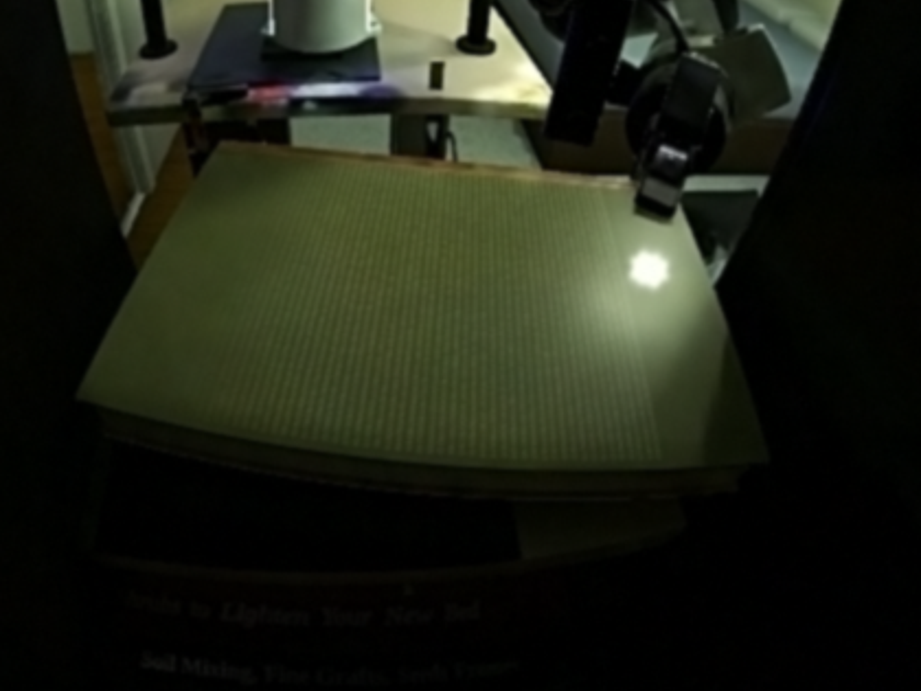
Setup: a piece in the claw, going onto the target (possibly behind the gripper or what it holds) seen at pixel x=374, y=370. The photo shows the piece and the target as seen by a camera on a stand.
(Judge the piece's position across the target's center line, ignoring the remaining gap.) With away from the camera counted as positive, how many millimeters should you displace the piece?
-19.1 mm

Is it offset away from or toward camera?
Away

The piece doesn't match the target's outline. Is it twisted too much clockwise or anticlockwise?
clockwise

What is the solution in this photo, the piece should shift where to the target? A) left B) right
A

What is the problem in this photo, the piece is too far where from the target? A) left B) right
B
